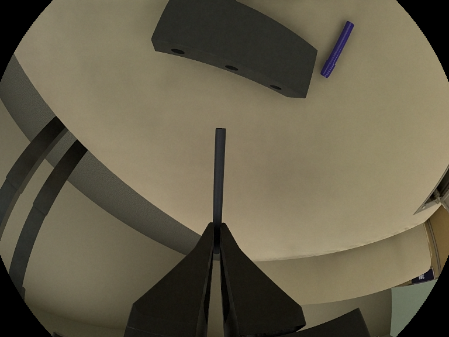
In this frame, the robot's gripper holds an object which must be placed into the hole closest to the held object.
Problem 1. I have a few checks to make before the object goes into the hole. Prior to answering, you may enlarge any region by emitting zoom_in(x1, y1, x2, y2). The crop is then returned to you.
zoom_in(140, 30, 300, 190)
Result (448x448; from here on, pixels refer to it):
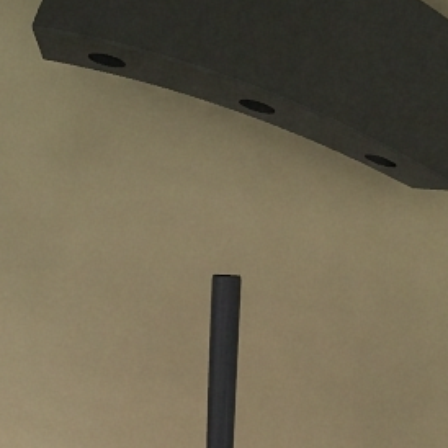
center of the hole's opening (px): [257, 106]
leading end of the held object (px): [226, 275]
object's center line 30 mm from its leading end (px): [220, 427]
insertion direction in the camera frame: [0.29, -0.91, -0.30]
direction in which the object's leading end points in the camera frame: [0.05, -0.96, -0.26]
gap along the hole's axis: 33 mm
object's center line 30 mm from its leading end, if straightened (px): [185, 418]
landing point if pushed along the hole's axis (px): [277, 112]
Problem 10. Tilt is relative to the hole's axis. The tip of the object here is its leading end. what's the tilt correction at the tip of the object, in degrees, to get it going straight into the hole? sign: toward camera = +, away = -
+4°
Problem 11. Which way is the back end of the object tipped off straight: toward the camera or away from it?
The back end is tipped toward the camera.
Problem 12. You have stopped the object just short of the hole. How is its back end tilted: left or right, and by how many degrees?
Right, 14°
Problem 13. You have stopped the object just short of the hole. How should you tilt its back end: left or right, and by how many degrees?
Left, 14°
